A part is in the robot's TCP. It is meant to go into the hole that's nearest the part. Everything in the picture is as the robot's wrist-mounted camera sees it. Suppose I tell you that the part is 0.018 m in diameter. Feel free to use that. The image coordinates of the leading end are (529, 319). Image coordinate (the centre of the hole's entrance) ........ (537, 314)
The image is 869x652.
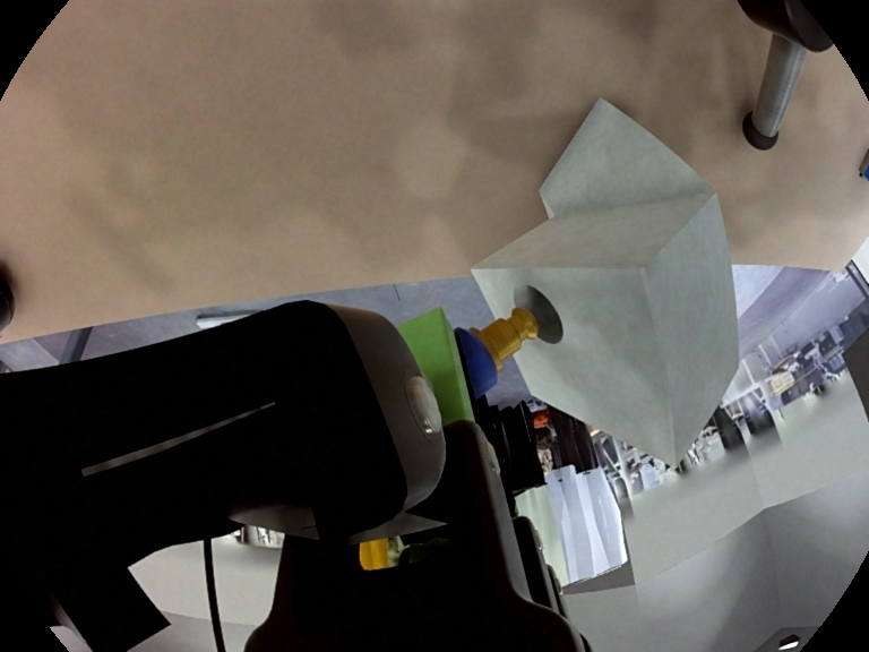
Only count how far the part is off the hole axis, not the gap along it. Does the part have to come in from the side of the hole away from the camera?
No

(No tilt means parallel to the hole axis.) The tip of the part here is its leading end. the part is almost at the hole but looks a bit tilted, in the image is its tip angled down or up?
its tip is angled down.

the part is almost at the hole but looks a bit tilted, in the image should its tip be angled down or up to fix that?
its tip should be angled up.
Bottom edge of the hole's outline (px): (558, 343)
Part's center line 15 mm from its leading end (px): (486, 349)
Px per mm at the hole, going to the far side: 1.7
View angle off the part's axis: 64°
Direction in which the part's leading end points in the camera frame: [0.83, -0.52, 0.21]

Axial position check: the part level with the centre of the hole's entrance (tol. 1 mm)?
No
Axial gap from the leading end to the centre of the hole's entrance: 4.0 mm
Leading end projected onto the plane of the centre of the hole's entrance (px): (539, 312)
